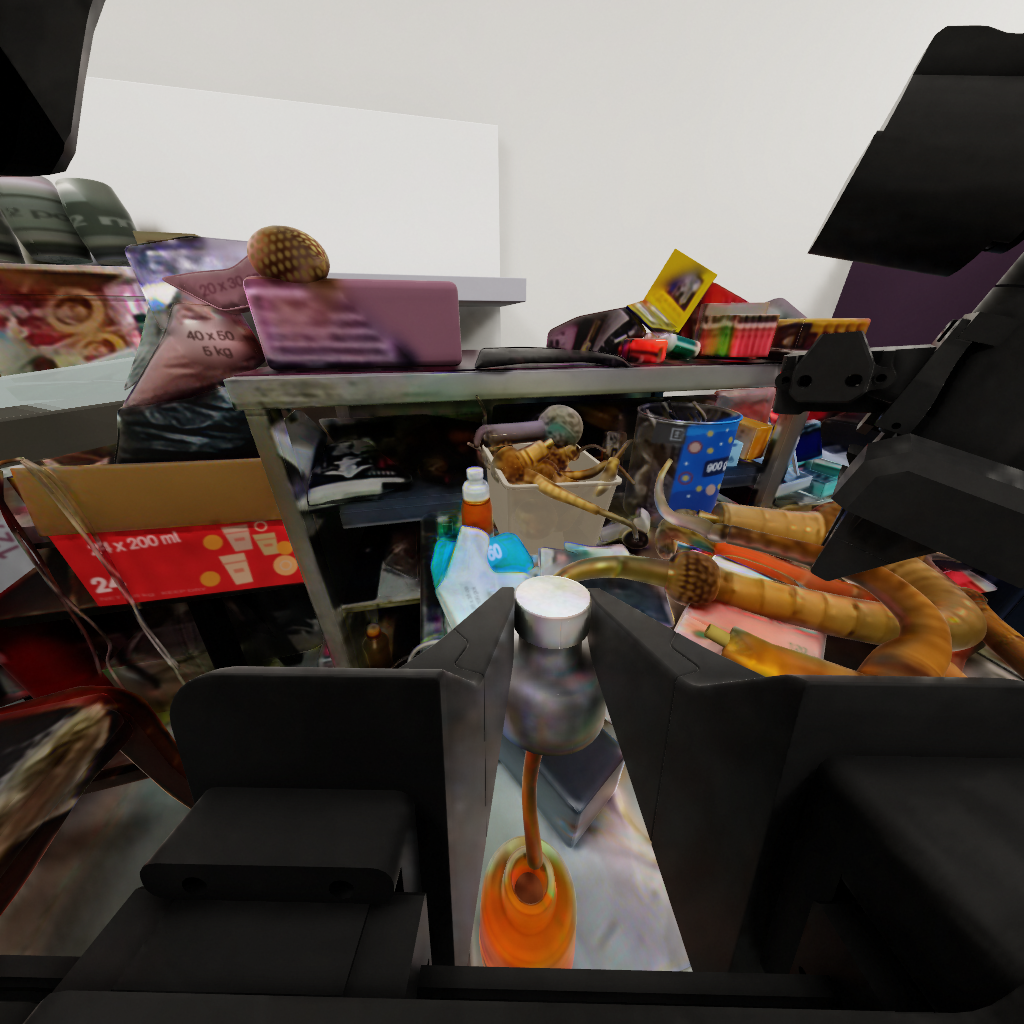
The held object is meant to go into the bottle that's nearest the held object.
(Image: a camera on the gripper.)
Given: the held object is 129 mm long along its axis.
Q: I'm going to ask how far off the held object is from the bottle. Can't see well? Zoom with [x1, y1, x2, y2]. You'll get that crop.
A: [490, 790, 630, 930]
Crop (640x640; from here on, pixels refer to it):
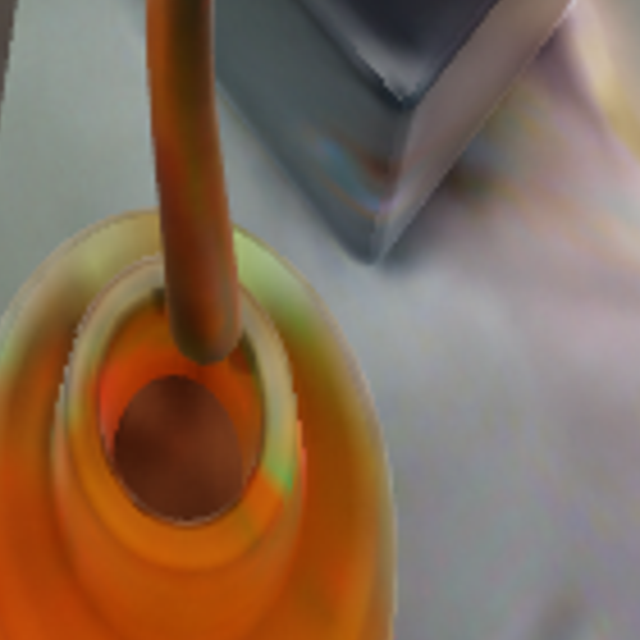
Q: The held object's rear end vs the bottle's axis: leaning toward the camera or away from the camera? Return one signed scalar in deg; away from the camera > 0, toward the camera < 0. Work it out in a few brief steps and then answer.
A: Lower end at (204,322)
30 mm back along its center line: (214,108)
If it were straight, that would be at (215,169)
The difference has a component of 62.3 px away from the camera
At about 14.78 px/mm, that's 62.3 / 14.78 = 4.2 mm
Its rear end leans asin(4.2 / 30) = 8° that way, so its lower end points toward the camera
Final answer: 8
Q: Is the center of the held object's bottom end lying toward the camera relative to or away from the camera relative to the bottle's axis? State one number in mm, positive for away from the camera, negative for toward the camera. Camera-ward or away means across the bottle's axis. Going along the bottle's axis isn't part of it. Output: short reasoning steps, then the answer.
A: Lower end at (204,322), bottle at (180,401)
Gap along the axis ≈ 1.2 mm
Pushed straight in, it lands at (204,328)
Its miss has a component of 76.0 px away from the camera
Scale that way ≈ 15.07 px/mm
Offset = 76.0 / 15.07 = 5.0 mm
Final answer: 5.0
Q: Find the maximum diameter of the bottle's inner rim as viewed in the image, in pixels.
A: 228 px
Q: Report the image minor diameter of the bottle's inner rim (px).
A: 163 px
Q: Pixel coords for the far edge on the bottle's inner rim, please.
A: (187,291)
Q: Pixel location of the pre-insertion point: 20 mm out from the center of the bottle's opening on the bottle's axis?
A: (186,304)
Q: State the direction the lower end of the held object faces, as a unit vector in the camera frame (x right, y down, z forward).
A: [-0.01, 0.94, 0.34]
